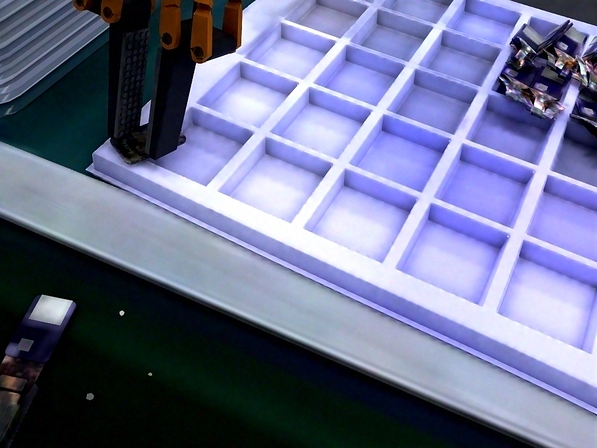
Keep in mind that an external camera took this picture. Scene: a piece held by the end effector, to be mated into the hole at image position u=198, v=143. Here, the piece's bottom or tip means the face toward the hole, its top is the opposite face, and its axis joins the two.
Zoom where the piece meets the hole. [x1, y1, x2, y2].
[0, 0, 330, 330]
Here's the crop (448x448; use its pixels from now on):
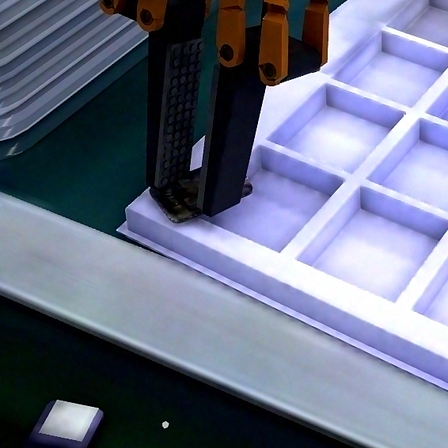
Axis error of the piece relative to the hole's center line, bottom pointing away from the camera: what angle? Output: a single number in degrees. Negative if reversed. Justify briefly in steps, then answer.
Bottom at [201, 191]
10 mm back along its center line: [199, 173]
If it were straight, that would be at [199, 173]
The difference has a component of 0.4 px toward the camera
At about 1.5 px/mm, that's 0.4 / 1.5 = 0.3 mm
Its top leans asin(0.3 / 10) = 2° that way, so its bottom points away from the camera
Answer: 2
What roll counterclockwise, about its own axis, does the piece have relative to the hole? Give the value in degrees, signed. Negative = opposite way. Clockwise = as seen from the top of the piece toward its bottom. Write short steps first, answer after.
Across its bottom, its midline runs from [159, 207] to [241, 175]
Matched to the hole, that would run from [173, 218] to [228, 165]
So it's rolled about 26° clockwise
Answer: -26
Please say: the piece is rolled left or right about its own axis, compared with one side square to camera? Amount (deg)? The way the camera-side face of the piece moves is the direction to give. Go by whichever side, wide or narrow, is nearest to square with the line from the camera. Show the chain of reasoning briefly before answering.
Across its bottom, its midline runs from [159, 207] to [241, 175]
Square to the camera, that would run from [155, 196] to [247, 186]
So it's rolled about 23° right
Answer: 23° right
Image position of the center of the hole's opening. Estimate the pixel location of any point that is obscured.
[268, 195]
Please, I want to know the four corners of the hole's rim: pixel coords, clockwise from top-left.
[186, 212], [259, 144], [346, 179], [279, 252]
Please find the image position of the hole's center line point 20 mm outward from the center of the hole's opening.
[266, 159]
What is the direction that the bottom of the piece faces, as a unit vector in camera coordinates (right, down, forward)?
[-0.07, 0.65, 0.76]
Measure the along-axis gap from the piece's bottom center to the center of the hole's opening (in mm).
2.1
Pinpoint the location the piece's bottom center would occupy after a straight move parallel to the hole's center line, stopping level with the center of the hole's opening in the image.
[202, 194]
